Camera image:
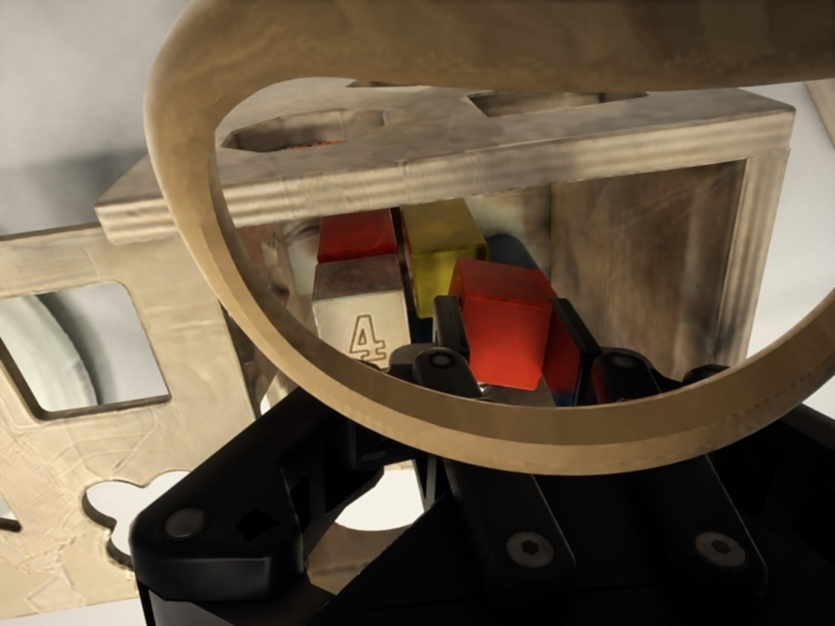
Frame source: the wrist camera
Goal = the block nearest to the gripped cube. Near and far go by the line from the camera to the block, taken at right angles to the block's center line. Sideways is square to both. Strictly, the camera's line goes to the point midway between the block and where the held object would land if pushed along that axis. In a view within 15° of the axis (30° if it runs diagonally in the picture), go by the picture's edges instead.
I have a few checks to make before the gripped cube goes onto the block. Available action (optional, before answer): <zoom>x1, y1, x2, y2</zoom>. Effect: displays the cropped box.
<zoom>360, 180, 590, 410</zoom>
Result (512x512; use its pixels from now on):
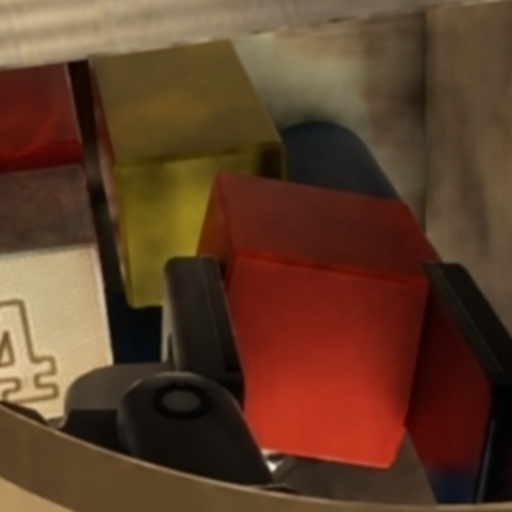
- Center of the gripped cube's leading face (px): (288, 272)
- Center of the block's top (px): (205, 229)
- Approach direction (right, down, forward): [-0.10, -0.50, 0.86]
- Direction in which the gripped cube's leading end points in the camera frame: [-0.02, -0.46, 0.89]
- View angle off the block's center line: 29.0°
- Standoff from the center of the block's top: 25 mm
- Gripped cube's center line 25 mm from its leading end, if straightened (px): (328, 365)
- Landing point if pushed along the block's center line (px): (256, 196)

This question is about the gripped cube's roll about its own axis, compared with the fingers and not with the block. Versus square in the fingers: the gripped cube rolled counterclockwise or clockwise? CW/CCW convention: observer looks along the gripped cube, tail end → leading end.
Clockwise

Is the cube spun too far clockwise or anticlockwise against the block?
clockwise

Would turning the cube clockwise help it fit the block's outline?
No.

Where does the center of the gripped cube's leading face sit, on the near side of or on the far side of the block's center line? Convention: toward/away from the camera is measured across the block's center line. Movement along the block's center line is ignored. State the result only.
Near side

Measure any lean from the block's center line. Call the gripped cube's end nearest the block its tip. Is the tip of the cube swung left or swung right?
It's swung right.

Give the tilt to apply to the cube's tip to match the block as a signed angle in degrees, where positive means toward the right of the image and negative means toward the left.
-3.7°

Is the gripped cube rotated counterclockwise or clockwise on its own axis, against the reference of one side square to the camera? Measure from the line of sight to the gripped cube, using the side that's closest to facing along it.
Clockwise

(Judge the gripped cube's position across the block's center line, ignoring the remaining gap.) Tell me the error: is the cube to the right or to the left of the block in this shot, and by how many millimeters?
To the right, 10 millimeters

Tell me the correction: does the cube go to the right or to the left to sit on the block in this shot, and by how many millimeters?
To the left, 10 millimeters

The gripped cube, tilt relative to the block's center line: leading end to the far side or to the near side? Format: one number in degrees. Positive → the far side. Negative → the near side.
+4.3

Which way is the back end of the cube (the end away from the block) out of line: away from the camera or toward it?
Toward it
